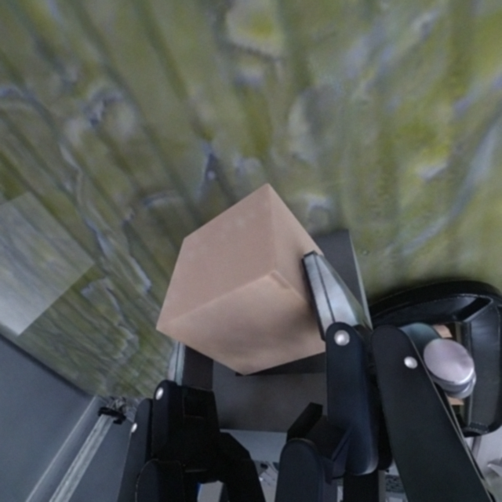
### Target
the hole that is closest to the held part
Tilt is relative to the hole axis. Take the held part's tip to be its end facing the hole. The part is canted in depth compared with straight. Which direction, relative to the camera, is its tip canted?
Away from the camera
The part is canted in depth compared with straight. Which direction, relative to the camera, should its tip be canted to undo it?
Toward the camera
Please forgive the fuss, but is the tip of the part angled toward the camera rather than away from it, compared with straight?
No
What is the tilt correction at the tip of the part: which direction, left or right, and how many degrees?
Left, 14°
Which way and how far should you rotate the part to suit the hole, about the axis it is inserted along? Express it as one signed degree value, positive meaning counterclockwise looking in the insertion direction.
-6°
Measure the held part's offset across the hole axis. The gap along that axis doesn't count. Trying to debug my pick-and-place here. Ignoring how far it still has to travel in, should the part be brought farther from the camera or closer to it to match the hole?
Farther
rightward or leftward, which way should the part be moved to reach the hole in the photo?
leftward
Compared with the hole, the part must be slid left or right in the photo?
Left
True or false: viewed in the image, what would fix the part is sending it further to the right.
False
